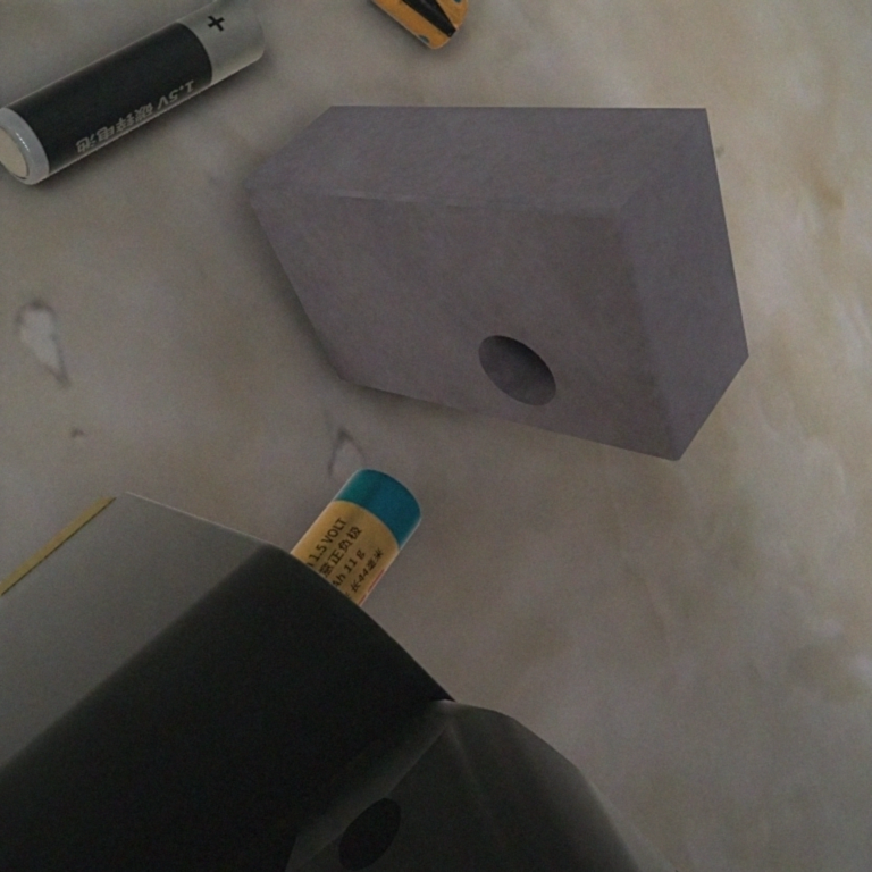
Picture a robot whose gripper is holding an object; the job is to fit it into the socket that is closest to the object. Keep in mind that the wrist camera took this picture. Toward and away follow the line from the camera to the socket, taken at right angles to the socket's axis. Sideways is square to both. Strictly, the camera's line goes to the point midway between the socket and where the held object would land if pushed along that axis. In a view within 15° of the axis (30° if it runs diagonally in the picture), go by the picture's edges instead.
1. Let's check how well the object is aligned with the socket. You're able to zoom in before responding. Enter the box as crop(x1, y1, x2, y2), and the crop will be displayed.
crop(190, 220, 590, 620)
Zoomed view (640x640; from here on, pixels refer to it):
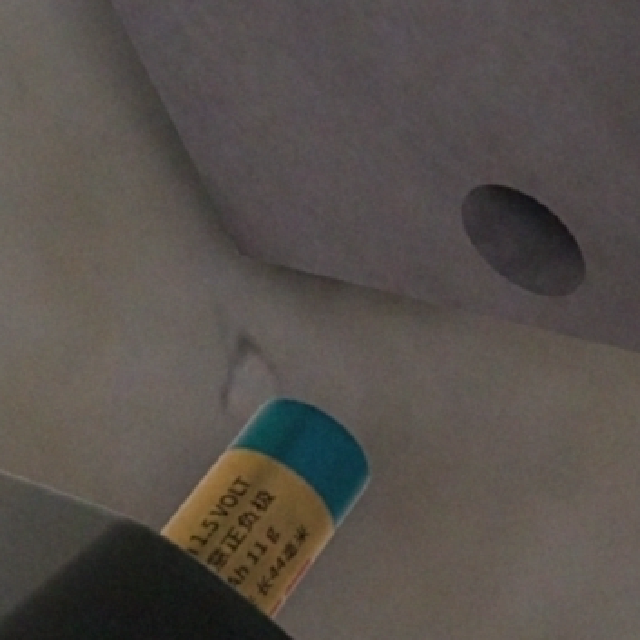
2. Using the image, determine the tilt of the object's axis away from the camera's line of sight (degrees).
61
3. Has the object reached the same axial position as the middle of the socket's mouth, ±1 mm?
No
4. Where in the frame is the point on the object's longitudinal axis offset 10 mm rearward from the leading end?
(247, 534)
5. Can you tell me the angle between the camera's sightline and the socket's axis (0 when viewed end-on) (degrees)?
56
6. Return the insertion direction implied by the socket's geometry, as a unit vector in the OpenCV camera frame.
[0.57, -0.67, 0.47]
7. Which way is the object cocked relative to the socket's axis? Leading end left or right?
Left
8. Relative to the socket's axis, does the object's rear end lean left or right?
Right
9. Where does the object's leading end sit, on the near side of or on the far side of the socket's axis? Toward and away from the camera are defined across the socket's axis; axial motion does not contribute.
Far side
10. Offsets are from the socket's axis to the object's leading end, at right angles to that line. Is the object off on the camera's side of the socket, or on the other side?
the other side
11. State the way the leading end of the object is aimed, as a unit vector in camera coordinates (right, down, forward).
[0.50, -0.67, 0.55]
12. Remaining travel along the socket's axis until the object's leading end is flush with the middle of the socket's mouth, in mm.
25 mm
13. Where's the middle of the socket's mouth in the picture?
(522, 241)
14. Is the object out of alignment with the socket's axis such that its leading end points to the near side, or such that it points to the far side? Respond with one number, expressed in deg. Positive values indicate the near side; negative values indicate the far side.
-5
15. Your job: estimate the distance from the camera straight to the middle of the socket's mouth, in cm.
13.7 cm
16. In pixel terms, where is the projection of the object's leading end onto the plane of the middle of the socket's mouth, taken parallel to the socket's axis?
(496, 229)
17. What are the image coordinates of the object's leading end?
(319, 438)
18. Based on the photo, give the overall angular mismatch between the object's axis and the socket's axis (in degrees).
6
